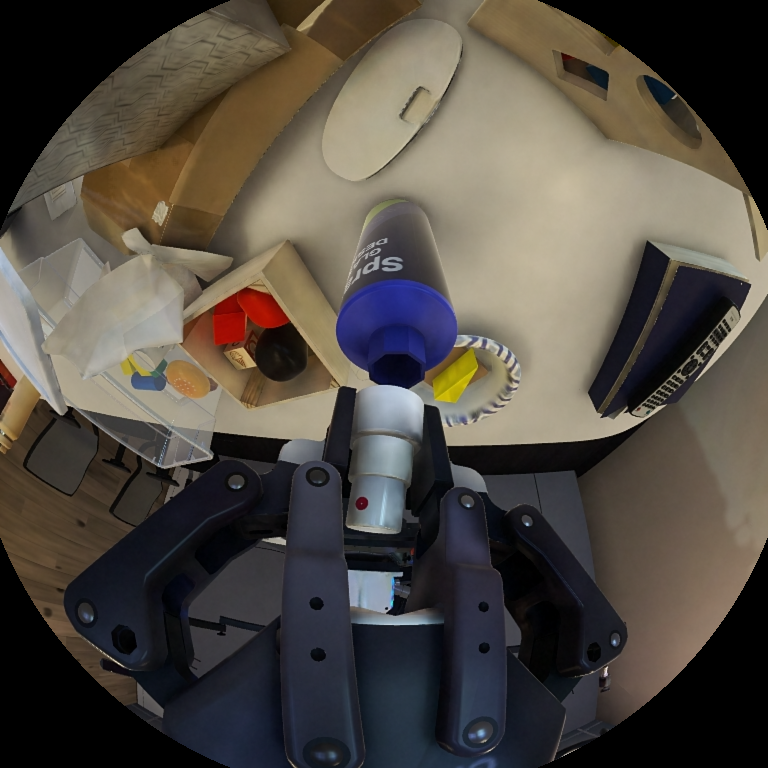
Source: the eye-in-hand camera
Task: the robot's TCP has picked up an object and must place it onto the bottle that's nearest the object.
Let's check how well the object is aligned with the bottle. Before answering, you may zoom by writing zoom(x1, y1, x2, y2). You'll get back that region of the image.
zoom(270, 280, 550, 560)
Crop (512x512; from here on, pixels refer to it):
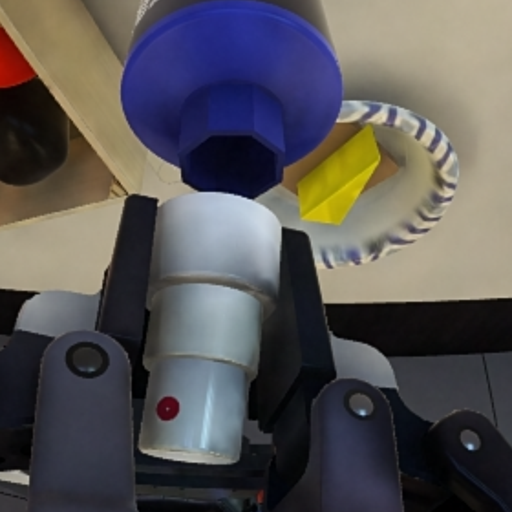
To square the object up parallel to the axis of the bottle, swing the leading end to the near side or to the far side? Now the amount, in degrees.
Far side, 4.8°
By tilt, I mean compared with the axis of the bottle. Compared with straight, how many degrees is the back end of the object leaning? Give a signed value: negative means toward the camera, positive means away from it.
+4.8°
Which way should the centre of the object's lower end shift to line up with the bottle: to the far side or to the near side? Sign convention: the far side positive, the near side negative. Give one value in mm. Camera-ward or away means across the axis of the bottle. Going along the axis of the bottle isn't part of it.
-11.4
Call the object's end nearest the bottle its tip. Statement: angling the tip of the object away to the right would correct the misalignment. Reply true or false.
false
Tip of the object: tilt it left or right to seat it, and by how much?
Left by 3.7°
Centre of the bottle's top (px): [232, 168]
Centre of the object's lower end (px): [216, 228]
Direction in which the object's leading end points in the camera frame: [0.10, -0.81, 0.58]
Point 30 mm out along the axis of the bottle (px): [230, 302]
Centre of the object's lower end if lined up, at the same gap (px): [231, 194]
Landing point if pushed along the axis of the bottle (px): [217, 203]
